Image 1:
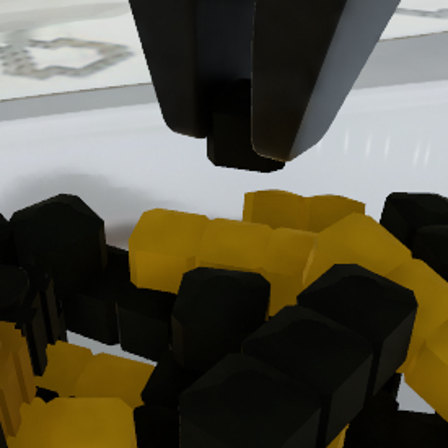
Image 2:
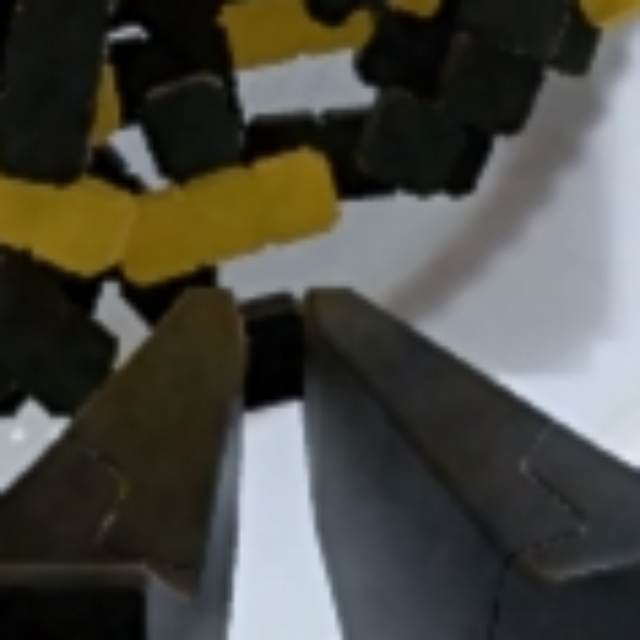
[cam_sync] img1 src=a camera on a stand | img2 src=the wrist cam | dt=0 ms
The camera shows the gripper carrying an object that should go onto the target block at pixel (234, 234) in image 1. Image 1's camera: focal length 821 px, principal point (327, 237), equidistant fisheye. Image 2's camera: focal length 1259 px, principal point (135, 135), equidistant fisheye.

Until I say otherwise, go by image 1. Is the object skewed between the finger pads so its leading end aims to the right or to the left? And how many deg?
Can't tell exactly from this view: probably between 14 deg left and 59 deg right. I'd look again from closer, or from another side.
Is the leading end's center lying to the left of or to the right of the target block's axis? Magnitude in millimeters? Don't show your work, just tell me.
2 mm right
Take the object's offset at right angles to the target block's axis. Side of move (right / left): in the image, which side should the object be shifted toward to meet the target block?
Left
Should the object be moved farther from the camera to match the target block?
No
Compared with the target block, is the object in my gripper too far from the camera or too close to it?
It's too far from the camera.
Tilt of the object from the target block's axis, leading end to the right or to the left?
Right
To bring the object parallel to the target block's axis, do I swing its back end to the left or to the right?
Right
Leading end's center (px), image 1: (252, 149)
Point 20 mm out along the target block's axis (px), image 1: (240, 53)
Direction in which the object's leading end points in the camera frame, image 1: [-0.04, 0.79, 0.61]
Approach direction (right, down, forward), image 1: [-0.09, 0.79, 0.61]
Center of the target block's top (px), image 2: (226, 223)
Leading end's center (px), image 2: (264, 340)
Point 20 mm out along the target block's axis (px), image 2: (230, 281)
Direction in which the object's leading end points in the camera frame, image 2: [0.01, -0.14, 0.99]
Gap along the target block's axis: 4 mm
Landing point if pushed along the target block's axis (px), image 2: (263, 328)
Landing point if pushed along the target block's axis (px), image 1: (250, 176)
